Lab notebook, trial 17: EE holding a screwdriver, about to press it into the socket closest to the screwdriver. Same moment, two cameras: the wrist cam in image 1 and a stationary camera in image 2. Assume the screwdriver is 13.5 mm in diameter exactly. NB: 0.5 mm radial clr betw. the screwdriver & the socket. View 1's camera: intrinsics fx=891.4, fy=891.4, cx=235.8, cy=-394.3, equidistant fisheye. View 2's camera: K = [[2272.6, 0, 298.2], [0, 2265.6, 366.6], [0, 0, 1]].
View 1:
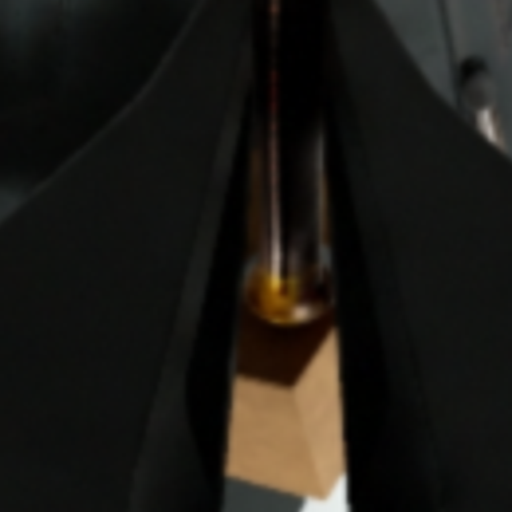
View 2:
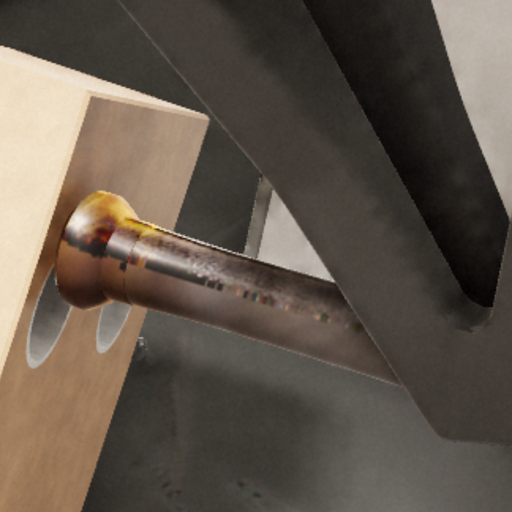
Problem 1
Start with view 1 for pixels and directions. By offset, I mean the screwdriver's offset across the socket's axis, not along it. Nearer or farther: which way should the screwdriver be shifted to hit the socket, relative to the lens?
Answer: Farther
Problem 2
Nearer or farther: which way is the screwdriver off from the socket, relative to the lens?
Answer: Nearer
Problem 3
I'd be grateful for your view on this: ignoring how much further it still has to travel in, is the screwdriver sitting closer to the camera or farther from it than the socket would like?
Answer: closer
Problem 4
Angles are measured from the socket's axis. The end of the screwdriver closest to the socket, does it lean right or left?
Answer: It leans left.
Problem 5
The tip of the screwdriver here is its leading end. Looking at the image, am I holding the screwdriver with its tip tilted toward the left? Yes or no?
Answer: Yes
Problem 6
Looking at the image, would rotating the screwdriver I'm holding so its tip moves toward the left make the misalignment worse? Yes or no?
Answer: Yes
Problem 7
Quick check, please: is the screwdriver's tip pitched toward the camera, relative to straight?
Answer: No
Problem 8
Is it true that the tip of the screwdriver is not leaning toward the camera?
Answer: Yes
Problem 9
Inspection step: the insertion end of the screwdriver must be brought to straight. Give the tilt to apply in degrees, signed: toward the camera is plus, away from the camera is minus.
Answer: 10°
